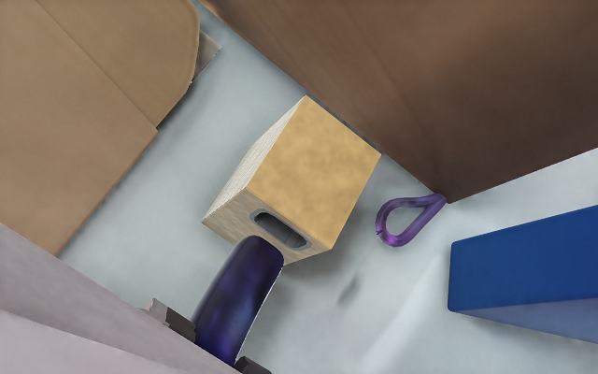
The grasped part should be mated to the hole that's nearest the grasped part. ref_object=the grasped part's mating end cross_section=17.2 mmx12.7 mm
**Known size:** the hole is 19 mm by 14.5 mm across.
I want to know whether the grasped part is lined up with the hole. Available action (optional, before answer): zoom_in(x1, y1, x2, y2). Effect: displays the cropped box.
zoom_in(170, 150, 390, 370)
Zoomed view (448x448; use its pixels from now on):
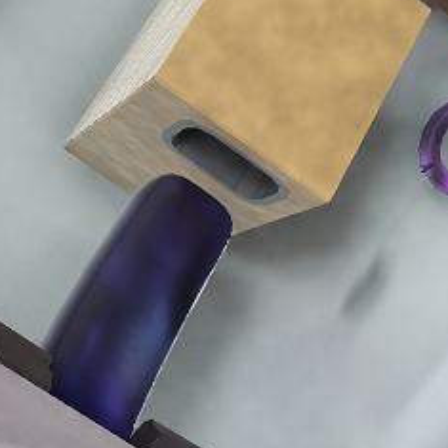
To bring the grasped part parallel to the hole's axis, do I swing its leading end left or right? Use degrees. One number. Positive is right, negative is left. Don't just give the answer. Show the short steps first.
Leading end at (194,193)
30 mm back along its center line: (103,351)
If it were straight, that would be at (99,352)
The difference has a component of 2.3 px right
At about 6.56 px/mm, that's 2.3 / 6.56 = 0.4 mm
Its rear end leans asin(0.4 / 30) = 1° that way, so its leading end points left
Final answer: 1
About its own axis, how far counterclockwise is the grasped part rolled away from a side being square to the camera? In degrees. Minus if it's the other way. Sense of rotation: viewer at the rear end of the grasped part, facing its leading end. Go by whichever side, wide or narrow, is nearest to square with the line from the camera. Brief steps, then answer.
Across its leading end, its midline runs from (163,170) to (225,215)
Square to the camera, that would run from (160,173) to (229,213)
So it's rolled about 14° clockwise
Final answer: -14
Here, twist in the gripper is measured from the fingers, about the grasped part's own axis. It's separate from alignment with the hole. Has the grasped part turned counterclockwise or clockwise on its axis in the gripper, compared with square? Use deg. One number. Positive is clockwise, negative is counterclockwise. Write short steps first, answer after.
Across its leading end, its midline runs from (163,170) to (225,215)
Square in the fingers, that would run from (162,171) to (226,215)
So it's rolled about 2° clockwise
Final answer: 2
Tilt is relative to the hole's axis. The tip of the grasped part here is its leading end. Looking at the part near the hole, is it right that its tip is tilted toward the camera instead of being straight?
No
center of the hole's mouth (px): (224,164)
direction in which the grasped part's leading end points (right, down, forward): [0.43, -0.75, 0.50]
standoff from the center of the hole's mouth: 7.0 mm
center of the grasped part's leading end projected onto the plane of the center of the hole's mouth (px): (215,159)
